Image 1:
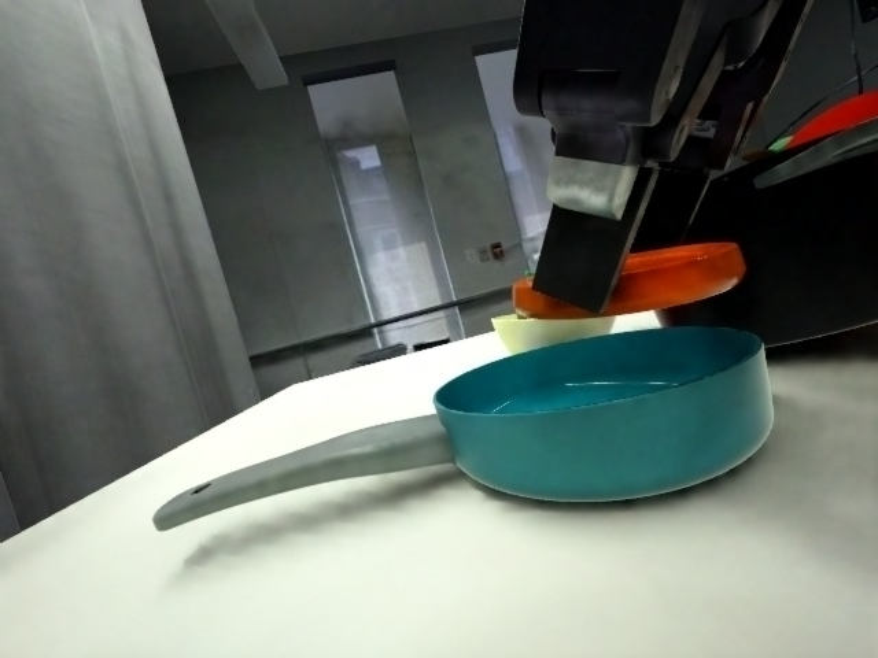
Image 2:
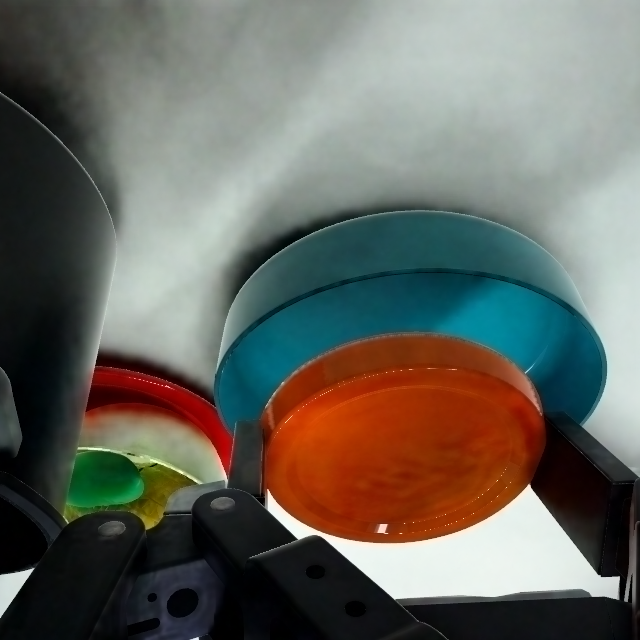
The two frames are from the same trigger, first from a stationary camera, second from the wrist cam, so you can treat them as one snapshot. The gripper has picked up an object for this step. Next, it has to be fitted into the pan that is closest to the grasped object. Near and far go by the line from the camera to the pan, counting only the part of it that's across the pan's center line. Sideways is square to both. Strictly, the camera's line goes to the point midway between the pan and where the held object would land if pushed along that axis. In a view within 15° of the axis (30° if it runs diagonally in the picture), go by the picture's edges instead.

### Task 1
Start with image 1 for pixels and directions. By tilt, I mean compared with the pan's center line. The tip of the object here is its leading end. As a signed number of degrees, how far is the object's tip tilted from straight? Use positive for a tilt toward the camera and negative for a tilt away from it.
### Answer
-7°
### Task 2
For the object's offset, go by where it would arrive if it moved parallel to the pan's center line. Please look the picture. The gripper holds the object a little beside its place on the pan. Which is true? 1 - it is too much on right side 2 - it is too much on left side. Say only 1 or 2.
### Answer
1
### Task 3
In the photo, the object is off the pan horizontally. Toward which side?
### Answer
The right side
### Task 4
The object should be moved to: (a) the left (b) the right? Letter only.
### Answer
a
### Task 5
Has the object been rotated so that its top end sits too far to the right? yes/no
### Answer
yes
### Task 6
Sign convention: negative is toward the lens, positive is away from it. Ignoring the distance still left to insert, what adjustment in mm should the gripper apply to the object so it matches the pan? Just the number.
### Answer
1.7
